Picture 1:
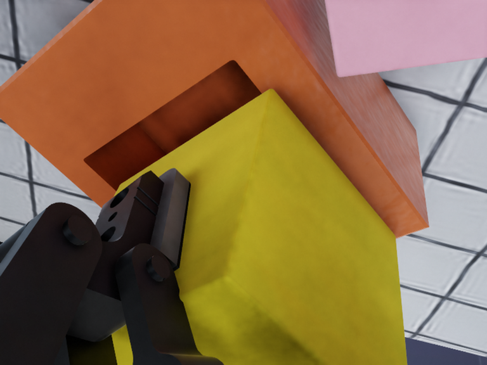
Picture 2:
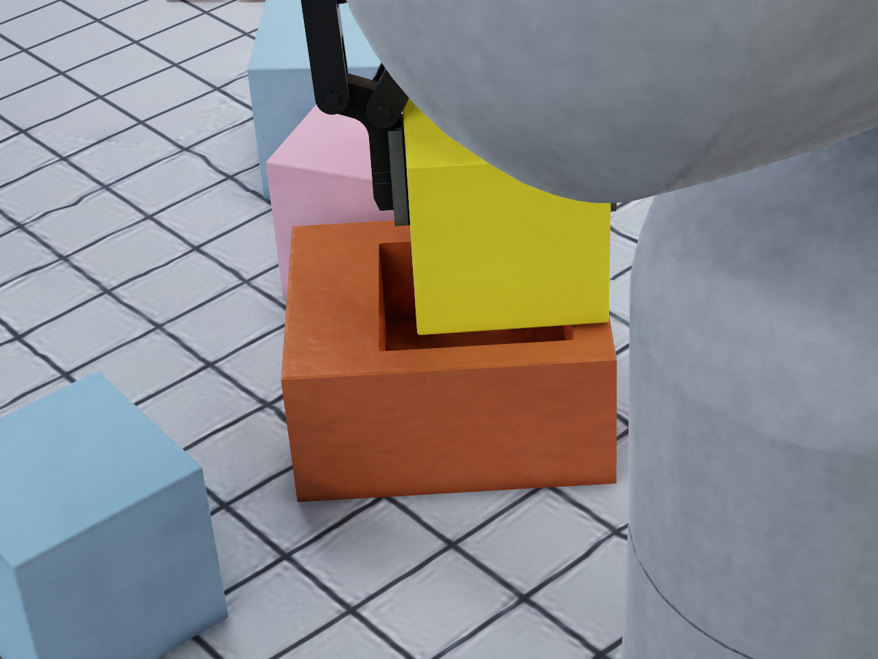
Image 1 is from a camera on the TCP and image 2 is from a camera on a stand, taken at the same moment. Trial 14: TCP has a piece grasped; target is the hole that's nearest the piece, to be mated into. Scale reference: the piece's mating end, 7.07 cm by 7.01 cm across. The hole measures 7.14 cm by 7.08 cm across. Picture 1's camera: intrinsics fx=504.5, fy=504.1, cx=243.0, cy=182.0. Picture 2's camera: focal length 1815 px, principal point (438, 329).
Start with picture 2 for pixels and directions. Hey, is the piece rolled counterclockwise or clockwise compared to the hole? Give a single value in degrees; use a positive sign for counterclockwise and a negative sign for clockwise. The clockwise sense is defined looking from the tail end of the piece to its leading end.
1.4

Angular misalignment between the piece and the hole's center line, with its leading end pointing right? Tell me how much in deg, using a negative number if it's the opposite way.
-0.4

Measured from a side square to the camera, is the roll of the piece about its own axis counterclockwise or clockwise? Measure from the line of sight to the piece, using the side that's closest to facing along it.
counterclockwise

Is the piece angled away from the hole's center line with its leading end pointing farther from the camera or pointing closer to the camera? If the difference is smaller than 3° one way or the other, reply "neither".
neither

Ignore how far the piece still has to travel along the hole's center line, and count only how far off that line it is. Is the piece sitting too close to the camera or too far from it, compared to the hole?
Too far

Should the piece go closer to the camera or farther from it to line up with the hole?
Closer

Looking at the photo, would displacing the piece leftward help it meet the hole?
Yes

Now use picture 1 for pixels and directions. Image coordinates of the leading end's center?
(255, 209)

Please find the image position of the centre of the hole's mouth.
(220, 189)

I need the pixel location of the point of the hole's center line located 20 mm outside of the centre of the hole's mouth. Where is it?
(206, 229)

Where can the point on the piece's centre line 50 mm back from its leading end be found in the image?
(228, 330)

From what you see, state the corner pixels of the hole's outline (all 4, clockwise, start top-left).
(82, 159), (233, 58), (362, 219), (210, 278)

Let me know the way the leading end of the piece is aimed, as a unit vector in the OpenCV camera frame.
[0.17, -0.64, 0.75]

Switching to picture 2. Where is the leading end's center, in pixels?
(506, 276)

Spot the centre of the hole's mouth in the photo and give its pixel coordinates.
(472, 289)

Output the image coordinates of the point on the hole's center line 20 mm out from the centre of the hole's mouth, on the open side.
(470, 245)

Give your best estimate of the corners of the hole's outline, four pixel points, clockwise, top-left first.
(378, 243), (559, 232), (574, 339), (378, 351)

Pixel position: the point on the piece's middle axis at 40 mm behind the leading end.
(503, 186)

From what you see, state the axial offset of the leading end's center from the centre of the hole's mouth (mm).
1 mm

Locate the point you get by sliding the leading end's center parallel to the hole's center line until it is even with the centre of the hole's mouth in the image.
(506, 278)

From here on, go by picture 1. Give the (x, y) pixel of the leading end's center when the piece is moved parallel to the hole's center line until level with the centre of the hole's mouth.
(255, 207)

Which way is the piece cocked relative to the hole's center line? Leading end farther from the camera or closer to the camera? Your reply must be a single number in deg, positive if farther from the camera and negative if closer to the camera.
0.2
